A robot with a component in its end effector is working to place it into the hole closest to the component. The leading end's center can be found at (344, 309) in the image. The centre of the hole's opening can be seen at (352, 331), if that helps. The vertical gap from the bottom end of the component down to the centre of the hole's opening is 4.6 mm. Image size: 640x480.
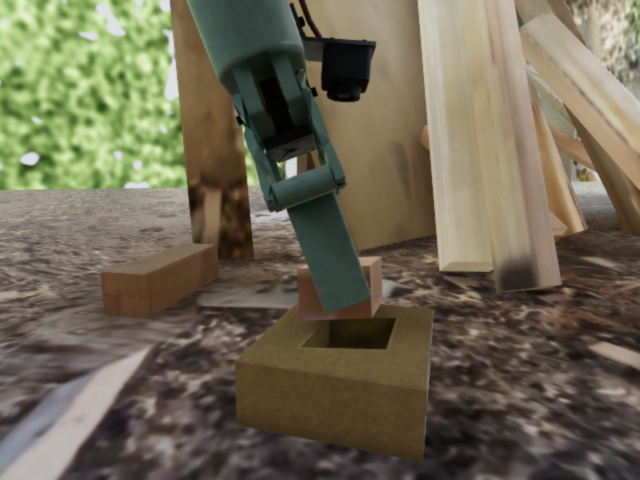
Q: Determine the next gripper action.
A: Tilt the component's top 3° right and 6° toward the camera, pivoting on its leading end. Move the component 4.5 mm right and 17.6 mm toward the camera. Then guide it straight in.
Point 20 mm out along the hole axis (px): (353, 292)
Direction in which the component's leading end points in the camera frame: [0.04, 1.00, 0.08]
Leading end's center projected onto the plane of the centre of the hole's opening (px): (344, 318)
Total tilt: 7°
